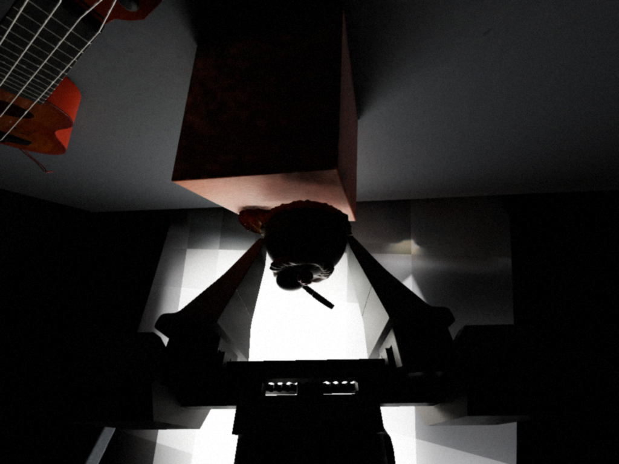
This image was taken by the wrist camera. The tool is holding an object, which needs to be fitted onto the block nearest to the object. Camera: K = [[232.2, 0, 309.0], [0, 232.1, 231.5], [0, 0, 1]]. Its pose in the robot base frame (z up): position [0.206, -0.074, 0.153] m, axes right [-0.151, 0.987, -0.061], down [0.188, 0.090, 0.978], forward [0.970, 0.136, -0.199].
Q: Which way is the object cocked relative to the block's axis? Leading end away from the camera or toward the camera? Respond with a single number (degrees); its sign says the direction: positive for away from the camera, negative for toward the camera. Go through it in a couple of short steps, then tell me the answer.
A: If it were straight, the object would be seen about 78° from end-on
It's seen about 57° from end-on
Its tail end leans 78 - 57 = 21° toward the camera, so its leading end points away from the camera
So: 21
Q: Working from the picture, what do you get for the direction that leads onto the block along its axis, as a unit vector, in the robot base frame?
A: [0.00, 0.00, -1.00]
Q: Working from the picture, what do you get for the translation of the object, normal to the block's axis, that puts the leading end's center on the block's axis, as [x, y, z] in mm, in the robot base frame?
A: [2.5, -20.1, 0.0]
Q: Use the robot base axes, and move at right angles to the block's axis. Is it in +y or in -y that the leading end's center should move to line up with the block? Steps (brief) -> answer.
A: Move right ≈ -20.2 mm, along [-0.06, 1.00, 0.00]
Move away from the camera ≈ 1.2 mm, along [1.00, 0.06, 0.00]
y: -20.2 × 1.0 + 1.2 × 0.06 = -20.1 mm
So: -y
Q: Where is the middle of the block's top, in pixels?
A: (280, 205)
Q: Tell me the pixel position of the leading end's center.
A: (306, 227)
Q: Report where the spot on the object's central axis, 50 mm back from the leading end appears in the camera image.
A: (305, 295)
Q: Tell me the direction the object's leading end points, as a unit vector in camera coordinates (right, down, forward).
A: [0.00, -0.84, 0.54]
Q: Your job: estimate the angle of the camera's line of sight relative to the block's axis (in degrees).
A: 72°
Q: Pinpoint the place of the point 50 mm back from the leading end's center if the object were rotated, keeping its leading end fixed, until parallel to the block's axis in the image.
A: (301, 298)
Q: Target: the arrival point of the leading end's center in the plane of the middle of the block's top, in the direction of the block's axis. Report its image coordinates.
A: (307, 206)
